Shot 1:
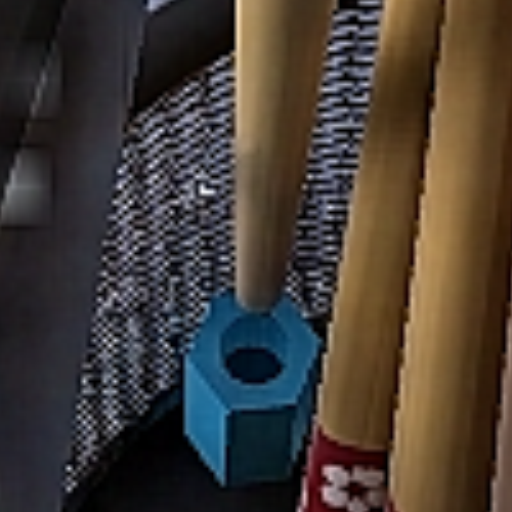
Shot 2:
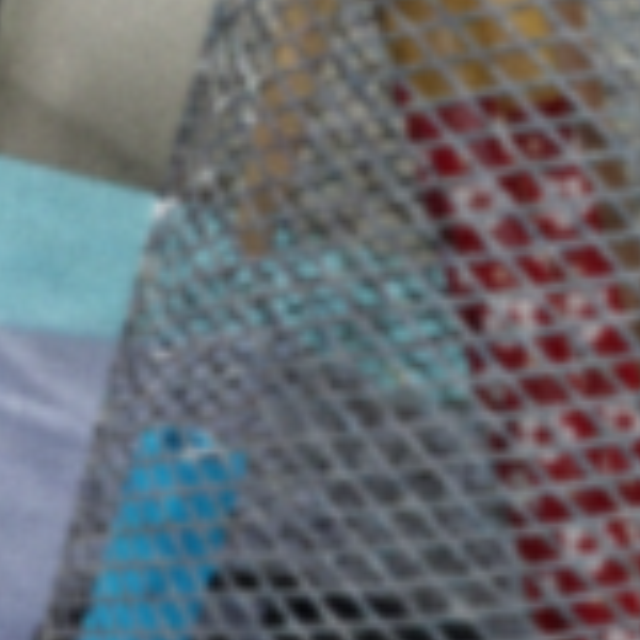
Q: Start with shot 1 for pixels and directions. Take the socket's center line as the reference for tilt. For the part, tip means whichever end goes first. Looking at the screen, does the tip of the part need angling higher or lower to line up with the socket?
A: Higher

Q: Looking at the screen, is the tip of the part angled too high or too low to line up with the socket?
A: Too low
